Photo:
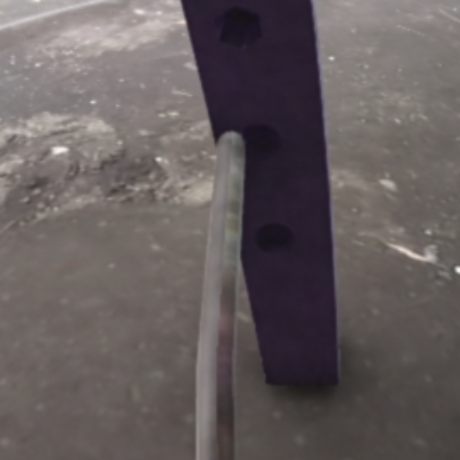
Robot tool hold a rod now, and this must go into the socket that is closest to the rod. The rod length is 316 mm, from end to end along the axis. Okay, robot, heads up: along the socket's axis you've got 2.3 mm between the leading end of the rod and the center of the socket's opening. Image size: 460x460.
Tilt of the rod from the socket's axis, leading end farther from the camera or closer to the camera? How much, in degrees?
closer, 5°

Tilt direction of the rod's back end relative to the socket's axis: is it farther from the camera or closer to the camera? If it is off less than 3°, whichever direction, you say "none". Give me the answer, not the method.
farther

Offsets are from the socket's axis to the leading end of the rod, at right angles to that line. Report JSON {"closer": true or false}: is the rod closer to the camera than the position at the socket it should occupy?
{"closer": true}

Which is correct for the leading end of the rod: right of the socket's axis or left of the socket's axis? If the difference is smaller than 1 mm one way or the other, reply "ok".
left

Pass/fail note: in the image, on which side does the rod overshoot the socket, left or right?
Left

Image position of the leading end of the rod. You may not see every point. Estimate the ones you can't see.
(231, 138)

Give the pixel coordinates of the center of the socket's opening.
(259, 142)

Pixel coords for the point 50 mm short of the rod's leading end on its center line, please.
(225, 265)

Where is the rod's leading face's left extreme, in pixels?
(218, 137)

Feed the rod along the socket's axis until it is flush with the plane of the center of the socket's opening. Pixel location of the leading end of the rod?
(232, 135)

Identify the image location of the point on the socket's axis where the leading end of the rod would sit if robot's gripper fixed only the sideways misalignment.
(258, 146)
